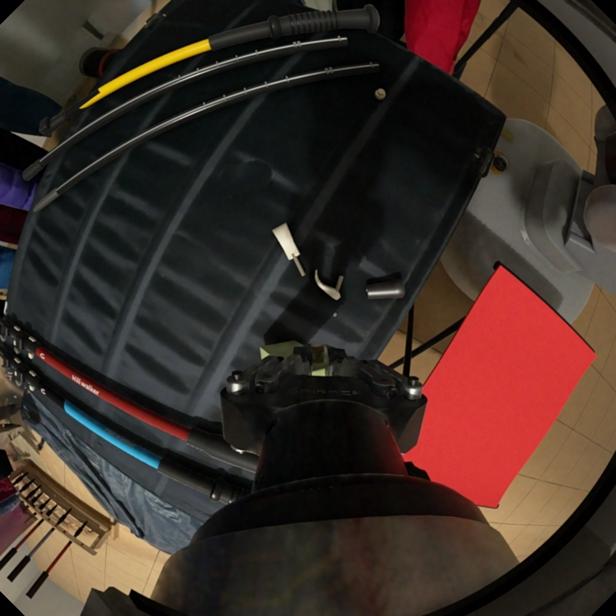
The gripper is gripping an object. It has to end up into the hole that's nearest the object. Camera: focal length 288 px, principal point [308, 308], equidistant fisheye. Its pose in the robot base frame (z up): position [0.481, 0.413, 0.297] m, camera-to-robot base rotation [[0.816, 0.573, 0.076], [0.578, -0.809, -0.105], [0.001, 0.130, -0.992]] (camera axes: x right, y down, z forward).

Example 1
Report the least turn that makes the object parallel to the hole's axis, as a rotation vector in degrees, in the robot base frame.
[-1, -1, 0]
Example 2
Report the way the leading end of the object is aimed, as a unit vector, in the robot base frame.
[0.64, -0.77, -0.02]
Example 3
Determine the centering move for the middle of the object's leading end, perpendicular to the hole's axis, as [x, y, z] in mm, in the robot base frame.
[-0.1, -0.1, 3.7]
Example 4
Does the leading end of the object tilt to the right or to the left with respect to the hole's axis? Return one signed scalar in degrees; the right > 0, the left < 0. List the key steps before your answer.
Leading end at [317, 356]
10 mm back along its center line: [316, 344]
If it were straight, that would be at [316, 344]
The difference has a component of 0.1 px to the right
At about 1.25 px/mm, that's 0.1 / 1.25 = 0.1 mm
Its tail end leans asin(0.1 / 10) = 1° that way, so its leading end points to the left
Answer: -1
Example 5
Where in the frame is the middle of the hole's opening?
[317, 360]
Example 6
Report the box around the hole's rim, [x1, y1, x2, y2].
[309, 358, 326, 363]
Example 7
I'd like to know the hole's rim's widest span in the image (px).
17
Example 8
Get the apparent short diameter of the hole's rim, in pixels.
5
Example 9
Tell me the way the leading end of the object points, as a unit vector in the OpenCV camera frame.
[0.08, 0.99, 0.15]
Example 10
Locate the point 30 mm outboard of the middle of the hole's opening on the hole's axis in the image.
[314, 324]
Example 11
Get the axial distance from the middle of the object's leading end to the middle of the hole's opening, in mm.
2.3
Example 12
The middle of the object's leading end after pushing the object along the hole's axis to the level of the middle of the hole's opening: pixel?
[317, 359]
